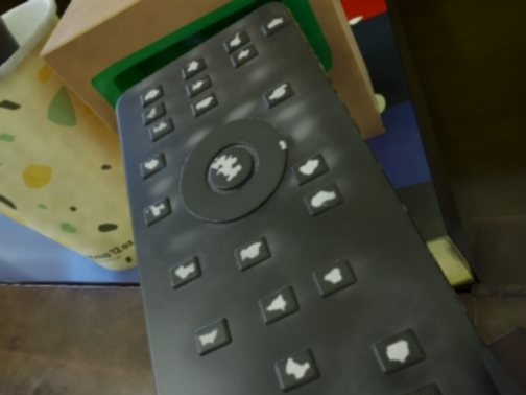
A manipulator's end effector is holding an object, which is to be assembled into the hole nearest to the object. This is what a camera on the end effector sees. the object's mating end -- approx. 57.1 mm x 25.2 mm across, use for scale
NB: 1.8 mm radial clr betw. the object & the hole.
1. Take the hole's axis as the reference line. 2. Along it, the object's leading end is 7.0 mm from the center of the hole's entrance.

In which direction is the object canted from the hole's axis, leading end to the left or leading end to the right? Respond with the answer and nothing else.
Left

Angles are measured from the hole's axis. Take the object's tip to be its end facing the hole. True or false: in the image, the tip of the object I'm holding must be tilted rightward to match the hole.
True

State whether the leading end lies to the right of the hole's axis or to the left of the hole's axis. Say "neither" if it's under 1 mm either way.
neither

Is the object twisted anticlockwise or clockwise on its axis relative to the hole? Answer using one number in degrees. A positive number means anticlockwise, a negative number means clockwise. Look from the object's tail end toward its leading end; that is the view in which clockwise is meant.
-1

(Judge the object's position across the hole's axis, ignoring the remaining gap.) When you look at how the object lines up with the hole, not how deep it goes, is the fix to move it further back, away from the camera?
Yes

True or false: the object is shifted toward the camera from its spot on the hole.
True

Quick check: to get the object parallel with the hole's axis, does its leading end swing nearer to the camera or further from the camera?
Further
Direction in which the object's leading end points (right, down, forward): [-0.28, -0.77, 0.58]
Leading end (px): (212, 74)
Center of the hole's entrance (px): (211, 74)
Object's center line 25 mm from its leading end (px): (232, 129)
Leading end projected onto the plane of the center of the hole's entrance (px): (214, 61)
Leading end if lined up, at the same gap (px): (210, 86)
